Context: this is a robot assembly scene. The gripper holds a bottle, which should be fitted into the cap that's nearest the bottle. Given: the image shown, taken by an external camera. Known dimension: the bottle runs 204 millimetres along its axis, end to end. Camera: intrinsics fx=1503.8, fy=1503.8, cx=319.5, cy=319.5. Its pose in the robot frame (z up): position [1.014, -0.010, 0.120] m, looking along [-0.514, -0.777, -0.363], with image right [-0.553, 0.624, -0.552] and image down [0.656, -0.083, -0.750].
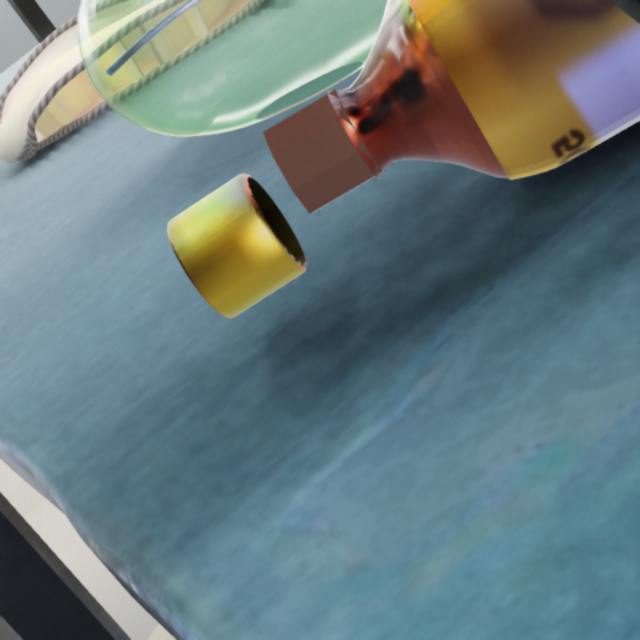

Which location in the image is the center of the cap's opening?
(276, 220)

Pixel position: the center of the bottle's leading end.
(289, 172)

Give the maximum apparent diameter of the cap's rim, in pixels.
103 px

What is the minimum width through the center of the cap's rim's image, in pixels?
17 px

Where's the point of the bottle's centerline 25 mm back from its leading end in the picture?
(366, 127)

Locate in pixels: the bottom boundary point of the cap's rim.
(304, 263)

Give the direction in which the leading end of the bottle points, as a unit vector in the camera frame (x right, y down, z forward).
[-0.86, 0.49, 0.16]

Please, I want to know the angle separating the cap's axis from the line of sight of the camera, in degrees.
81°

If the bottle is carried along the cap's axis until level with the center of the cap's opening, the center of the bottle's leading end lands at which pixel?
(257, 193)

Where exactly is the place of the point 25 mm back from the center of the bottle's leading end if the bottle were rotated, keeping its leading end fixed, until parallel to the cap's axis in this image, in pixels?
(364, 123)

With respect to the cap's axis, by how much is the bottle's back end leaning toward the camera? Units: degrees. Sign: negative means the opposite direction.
0

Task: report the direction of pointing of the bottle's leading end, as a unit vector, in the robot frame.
[0.71, -0.70, 0.05]

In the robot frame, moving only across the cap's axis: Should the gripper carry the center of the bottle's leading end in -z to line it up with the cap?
Yes

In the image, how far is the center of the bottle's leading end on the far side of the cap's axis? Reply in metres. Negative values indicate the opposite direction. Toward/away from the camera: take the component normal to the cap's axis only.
-0.003

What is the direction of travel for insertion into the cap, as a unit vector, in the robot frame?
[0.72, -0.70, 0.00]

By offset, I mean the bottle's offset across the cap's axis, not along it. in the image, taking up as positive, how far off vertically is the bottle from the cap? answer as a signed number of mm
+9 mm

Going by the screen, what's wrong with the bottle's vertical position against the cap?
It's high

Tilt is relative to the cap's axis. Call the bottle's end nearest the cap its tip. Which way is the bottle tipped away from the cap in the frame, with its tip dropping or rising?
rising

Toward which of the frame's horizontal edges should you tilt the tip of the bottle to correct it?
Toward the bottom edge
